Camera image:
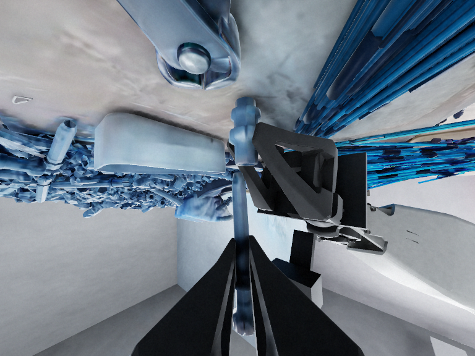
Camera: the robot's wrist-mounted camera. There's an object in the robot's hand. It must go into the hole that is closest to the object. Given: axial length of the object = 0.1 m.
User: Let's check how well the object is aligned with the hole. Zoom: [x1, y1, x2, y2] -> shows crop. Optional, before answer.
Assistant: [200, 130, 300, 230]
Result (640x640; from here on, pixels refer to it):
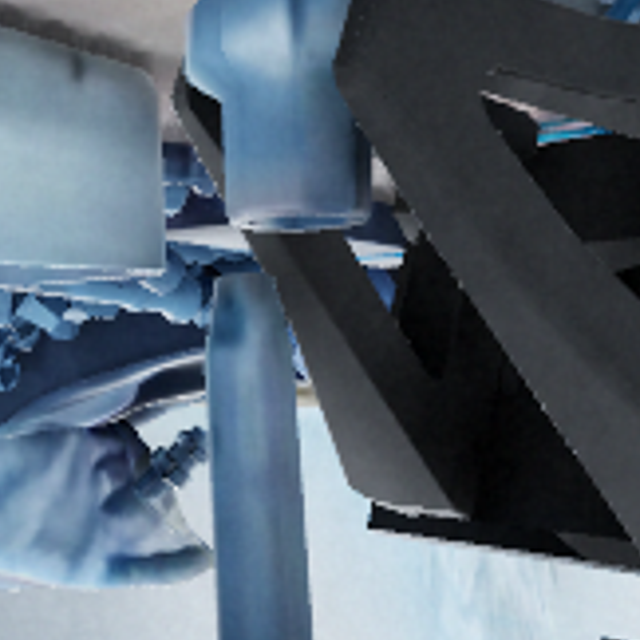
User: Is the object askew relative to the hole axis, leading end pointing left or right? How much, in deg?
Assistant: left, 2 deg
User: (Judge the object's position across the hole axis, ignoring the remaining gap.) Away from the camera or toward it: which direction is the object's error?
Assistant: Away from the camera.
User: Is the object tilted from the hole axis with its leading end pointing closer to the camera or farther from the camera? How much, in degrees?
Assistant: farther, 6 deg
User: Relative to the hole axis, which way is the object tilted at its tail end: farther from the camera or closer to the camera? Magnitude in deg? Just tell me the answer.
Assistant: closer, 6 deg
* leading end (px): [244, 278]
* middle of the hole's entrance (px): [299, 221]
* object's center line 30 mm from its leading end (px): [259, 541]
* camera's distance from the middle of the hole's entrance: 10.1 cm
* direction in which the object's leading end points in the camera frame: [-0.06, -0.99, 0.16]
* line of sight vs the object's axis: 79 deg
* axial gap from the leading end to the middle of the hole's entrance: 4.7 mm
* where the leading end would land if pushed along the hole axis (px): [243, 238]
